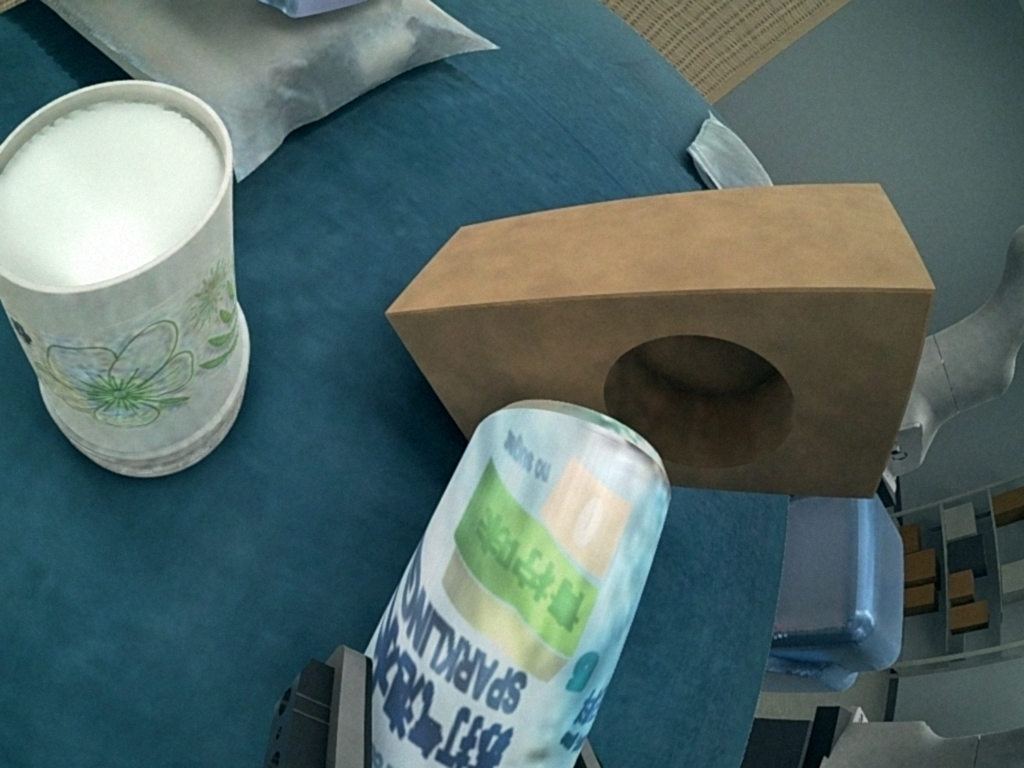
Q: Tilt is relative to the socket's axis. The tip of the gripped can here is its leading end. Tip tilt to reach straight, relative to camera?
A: 7° away from the camera.

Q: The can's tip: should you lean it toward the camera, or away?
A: away

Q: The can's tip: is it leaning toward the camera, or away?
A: toward

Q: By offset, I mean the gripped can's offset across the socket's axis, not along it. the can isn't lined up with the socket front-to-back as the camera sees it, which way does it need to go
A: forward, toward the camera

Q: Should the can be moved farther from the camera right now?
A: No

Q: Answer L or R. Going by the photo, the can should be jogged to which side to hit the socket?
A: R
